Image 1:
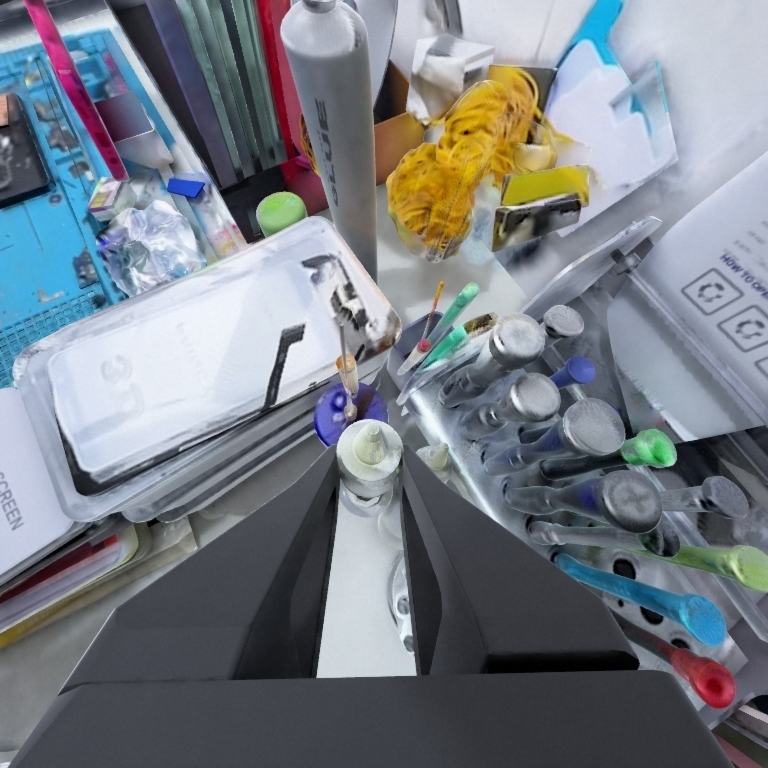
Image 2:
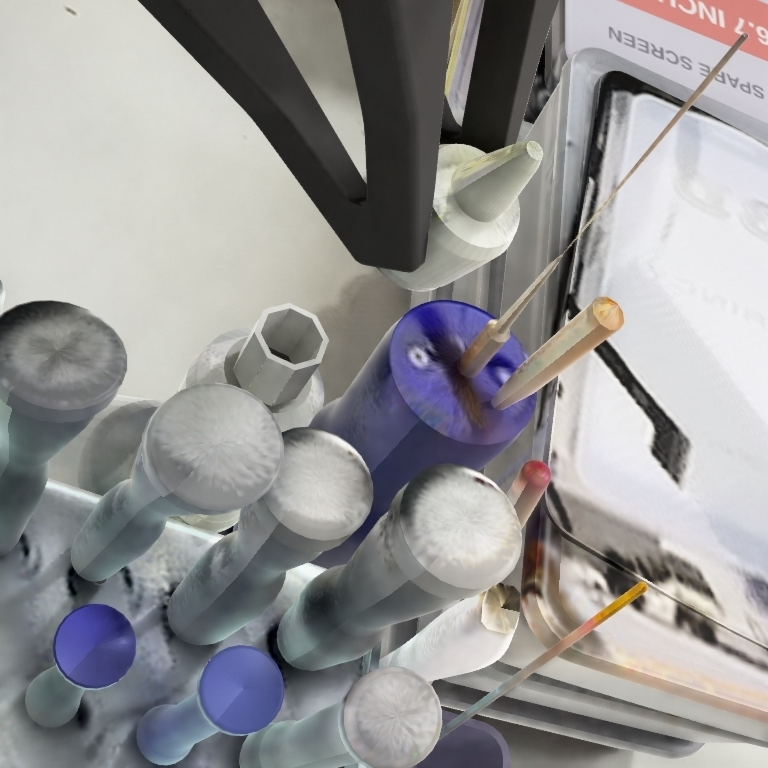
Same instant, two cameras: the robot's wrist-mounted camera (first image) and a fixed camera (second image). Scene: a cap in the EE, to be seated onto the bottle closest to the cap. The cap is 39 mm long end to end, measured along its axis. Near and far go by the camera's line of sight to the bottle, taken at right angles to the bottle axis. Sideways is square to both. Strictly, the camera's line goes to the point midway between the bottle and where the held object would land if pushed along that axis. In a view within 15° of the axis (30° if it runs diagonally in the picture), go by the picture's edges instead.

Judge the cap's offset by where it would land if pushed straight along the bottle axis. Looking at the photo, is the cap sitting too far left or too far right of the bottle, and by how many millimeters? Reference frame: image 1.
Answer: Too far right, 2.1 mm

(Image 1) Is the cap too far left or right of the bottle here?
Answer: right

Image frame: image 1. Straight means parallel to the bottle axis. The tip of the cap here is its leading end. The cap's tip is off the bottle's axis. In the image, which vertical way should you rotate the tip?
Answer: Up

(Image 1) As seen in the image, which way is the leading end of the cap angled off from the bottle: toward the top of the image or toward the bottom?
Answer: bottom

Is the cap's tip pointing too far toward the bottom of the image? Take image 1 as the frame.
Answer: Yes

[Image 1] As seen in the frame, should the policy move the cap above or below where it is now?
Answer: Below

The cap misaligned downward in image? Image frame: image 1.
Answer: No

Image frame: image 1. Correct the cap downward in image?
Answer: Yes
